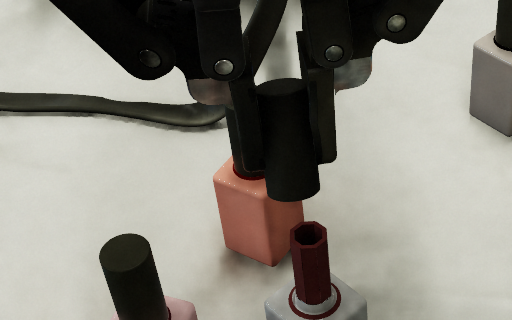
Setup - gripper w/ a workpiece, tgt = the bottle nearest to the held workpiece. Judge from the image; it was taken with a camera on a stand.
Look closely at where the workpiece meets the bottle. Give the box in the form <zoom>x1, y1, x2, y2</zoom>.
<zoom>170, 0, 440, 270</zoom>
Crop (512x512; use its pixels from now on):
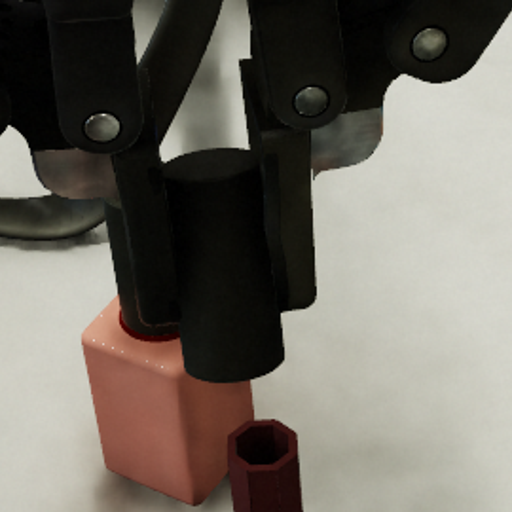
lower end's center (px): (234,361)
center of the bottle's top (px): (262,445)
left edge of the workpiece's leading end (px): (184,367)
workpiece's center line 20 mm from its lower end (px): (221,249)
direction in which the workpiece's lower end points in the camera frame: [0.12, 0.92, 0.37]
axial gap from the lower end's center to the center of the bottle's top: 16.8 mm
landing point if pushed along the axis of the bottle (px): (242,432)

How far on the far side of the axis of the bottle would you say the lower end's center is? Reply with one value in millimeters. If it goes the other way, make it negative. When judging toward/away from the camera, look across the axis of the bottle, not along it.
+3.5

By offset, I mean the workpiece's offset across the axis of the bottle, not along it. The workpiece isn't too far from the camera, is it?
Yes, it is.

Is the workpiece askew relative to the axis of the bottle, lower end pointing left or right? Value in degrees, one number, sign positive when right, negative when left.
+1

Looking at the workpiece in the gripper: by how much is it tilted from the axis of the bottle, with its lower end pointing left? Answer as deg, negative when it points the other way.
-1

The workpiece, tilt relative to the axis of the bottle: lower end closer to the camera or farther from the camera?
closer
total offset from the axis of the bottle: 4.7 mm
